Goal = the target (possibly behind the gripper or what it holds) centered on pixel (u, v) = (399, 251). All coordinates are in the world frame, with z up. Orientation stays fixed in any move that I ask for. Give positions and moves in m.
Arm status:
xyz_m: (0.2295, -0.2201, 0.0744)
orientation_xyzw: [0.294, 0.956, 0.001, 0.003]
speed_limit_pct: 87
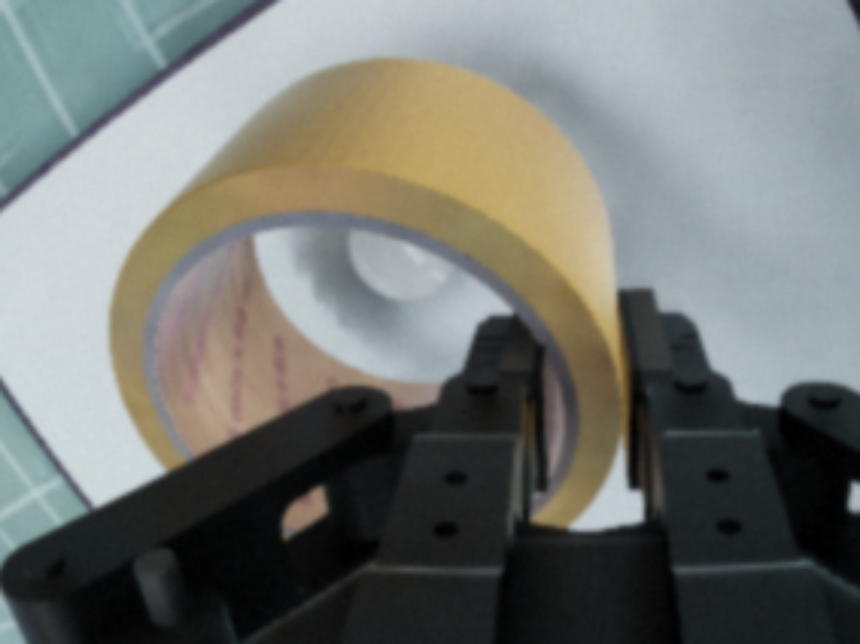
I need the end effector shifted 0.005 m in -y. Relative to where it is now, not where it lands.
(0.0000, -0.0050, 0.0000)
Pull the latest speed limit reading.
87%
